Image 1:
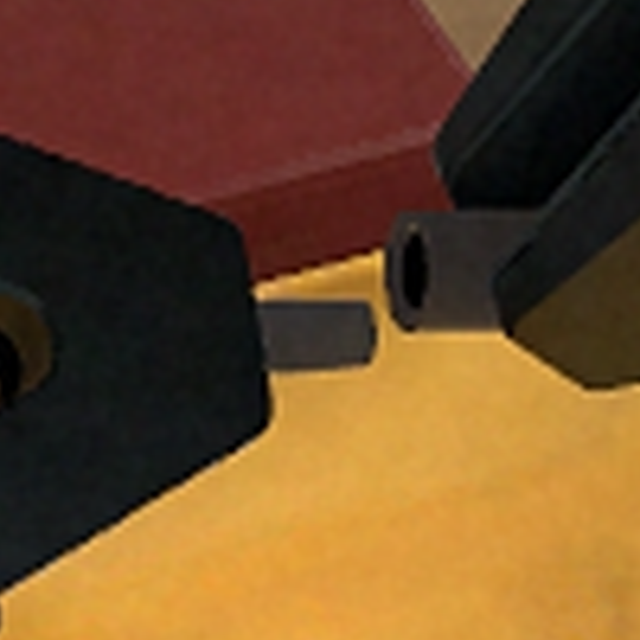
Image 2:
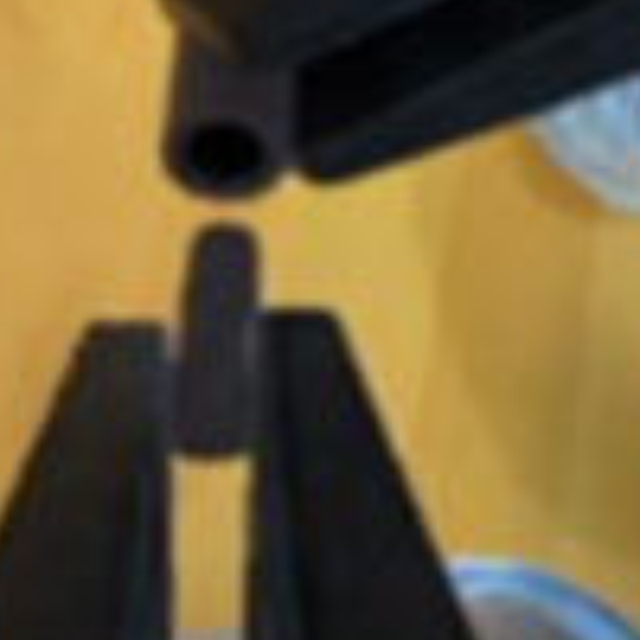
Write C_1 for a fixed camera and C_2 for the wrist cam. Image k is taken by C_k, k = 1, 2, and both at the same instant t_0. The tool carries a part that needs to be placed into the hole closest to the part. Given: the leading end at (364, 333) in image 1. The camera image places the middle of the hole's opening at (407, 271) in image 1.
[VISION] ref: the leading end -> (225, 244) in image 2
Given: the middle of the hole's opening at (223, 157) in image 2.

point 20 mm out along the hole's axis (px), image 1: (130, 275)
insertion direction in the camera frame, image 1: [0.94, -0.08, 0.32]
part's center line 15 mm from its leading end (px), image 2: (208, 418)
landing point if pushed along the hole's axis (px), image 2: (228, 205)
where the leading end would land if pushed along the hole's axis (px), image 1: (416, 332)

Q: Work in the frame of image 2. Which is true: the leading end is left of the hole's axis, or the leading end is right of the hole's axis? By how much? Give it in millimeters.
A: right, 0.5 mm

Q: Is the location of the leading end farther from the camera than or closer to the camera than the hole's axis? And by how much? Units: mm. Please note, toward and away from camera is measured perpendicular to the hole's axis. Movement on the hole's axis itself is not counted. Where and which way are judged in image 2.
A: farther, 4.3 mm

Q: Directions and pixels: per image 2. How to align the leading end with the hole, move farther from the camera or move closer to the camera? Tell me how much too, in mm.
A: closer, 4.3 mm

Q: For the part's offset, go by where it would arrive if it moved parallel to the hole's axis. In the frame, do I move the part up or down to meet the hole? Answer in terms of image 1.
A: up

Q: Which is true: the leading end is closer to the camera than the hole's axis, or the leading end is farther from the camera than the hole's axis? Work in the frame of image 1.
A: closer
